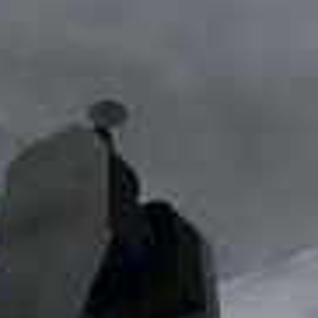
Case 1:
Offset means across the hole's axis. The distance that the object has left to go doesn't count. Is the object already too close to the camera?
Yes
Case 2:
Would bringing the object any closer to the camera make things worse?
Yes
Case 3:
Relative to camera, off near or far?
Near
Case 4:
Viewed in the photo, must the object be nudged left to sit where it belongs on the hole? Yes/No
No
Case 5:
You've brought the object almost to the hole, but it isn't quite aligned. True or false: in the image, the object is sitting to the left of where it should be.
True
